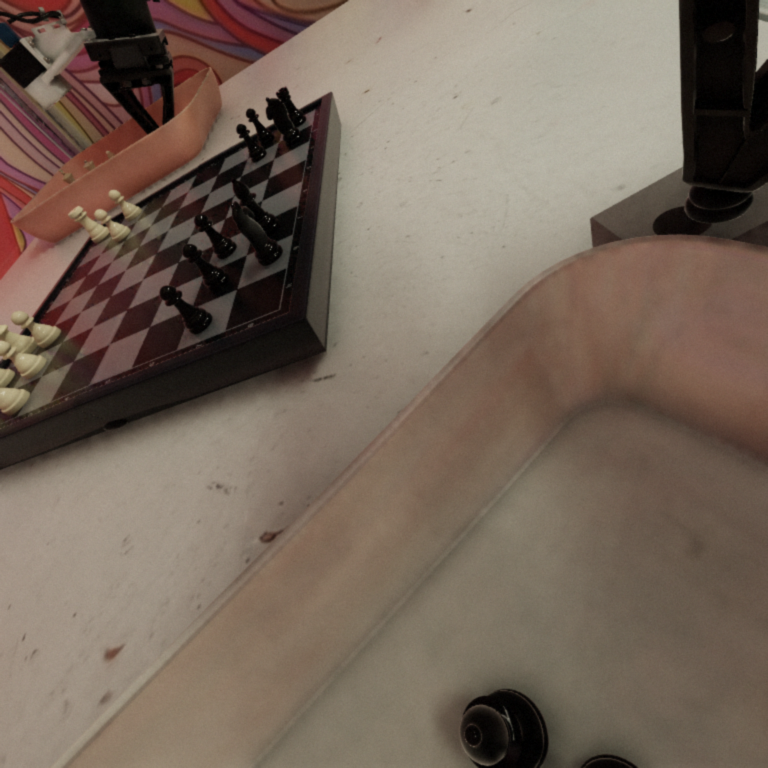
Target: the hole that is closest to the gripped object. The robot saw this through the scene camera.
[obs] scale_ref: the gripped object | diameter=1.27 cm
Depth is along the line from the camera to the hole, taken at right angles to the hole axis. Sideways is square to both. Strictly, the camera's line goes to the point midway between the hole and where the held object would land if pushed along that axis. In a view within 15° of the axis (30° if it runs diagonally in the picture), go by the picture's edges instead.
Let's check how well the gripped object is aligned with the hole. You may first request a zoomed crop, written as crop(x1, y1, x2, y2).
crop(558, 120, 768, 330)
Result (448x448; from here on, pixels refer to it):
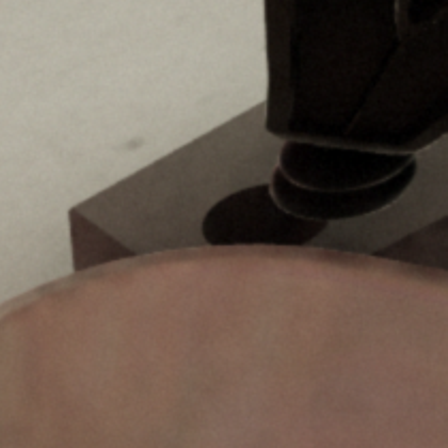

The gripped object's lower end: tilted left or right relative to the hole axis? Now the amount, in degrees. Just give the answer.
2° left

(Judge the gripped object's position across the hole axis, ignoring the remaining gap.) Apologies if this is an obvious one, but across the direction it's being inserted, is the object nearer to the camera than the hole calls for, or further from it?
nearer

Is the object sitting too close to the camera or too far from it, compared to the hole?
Too close

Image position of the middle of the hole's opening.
(265, 218)

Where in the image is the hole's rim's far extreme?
(270, 183)

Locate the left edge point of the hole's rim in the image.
(201, 224)

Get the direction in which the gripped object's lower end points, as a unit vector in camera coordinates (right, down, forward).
[0.38, 0.57, 0.73]

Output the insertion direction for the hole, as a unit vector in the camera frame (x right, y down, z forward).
[0.42, 0.56, 0.71]

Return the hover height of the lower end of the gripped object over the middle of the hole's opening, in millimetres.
8.6

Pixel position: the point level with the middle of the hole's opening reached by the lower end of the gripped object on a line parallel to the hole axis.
(328, 248)

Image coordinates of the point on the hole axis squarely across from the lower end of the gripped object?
(270, 157)
